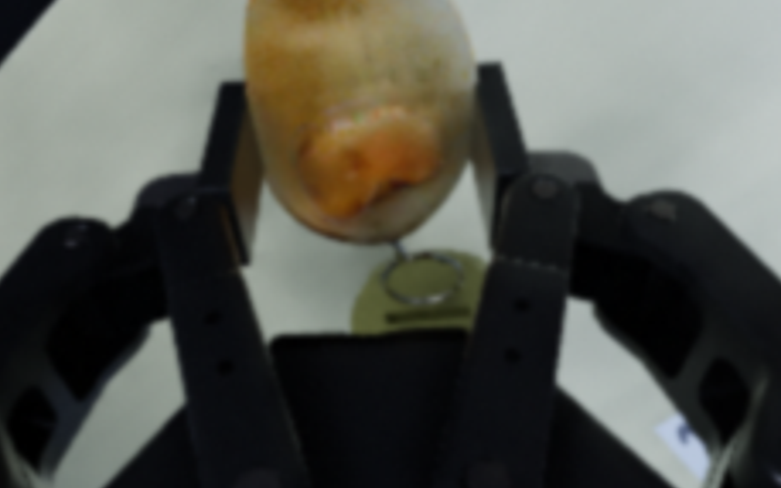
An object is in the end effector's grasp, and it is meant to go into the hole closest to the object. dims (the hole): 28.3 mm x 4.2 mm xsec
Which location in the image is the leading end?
(425, 302)

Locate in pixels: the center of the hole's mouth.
(427, 315)

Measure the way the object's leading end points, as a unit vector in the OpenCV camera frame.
[0.15, 0.62, 0.77]

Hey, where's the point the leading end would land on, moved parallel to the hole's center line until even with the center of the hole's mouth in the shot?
(426, 309)

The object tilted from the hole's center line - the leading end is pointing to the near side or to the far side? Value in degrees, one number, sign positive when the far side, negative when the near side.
0

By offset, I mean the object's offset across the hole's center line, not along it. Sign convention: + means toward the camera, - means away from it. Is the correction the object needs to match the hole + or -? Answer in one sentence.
The correction is +.

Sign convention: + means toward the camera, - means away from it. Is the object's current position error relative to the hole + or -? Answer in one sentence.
The error is -.

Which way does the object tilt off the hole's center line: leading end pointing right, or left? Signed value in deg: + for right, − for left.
-1

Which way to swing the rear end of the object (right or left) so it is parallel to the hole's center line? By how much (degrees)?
left, 1°
